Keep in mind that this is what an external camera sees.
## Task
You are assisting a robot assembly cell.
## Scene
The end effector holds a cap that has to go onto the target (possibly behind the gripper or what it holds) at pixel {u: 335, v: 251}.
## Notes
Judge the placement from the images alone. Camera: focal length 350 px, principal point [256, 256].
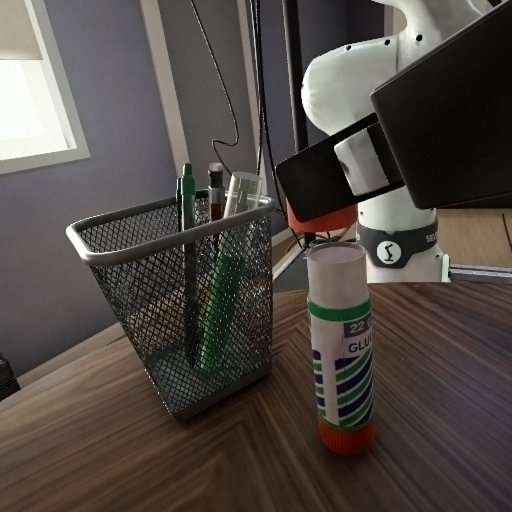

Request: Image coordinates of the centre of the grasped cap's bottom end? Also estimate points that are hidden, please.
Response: [322, 221]
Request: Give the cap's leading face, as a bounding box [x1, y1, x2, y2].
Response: [289, 212, 357, 232]
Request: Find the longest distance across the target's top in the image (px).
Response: 60 px
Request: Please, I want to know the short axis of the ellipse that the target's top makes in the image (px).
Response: 22 px
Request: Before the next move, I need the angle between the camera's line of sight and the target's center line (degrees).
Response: 68°
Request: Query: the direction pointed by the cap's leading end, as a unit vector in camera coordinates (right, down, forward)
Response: [0.14, 0.92, 0.36]
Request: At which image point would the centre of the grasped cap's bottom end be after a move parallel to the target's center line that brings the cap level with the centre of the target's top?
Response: [324, 252]
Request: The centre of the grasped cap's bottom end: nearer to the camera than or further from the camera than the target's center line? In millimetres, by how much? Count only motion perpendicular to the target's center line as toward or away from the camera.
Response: further, 0.1 mm
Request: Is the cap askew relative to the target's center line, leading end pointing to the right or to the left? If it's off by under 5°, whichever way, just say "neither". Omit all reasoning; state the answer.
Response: neither
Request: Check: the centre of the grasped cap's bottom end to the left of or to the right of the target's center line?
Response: left
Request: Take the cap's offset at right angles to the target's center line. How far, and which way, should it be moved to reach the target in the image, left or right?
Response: 4.2 mm right
